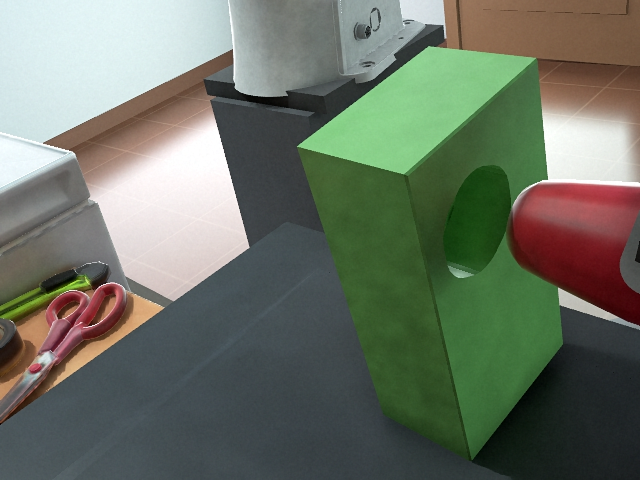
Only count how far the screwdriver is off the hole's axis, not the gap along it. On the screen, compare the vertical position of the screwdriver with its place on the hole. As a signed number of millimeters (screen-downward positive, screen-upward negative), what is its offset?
-3.1 mm
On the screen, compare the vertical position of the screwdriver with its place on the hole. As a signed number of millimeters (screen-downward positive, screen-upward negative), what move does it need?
+3.1 mm
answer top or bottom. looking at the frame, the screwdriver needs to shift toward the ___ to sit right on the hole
bottom
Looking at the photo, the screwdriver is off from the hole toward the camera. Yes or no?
Yes
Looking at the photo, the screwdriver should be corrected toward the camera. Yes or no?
No
